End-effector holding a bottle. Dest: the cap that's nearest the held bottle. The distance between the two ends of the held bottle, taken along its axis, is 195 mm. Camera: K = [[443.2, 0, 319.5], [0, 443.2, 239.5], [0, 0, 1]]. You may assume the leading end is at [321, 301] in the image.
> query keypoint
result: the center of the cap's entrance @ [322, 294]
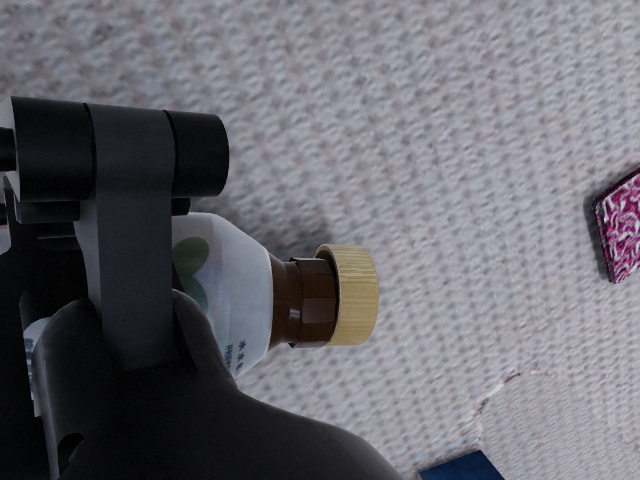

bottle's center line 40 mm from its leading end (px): [210, 302]
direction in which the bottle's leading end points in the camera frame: [0.95, 0.04, 0.30]
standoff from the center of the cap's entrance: 0.0011 m
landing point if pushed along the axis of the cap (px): [323, 301]
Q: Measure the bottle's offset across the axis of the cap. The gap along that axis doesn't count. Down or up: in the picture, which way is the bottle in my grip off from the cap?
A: down
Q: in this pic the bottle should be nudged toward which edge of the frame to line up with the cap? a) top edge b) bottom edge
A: a
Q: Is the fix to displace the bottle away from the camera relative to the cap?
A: Yes
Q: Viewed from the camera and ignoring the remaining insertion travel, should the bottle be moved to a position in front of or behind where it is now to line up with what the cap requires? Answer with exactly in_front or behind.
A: behind
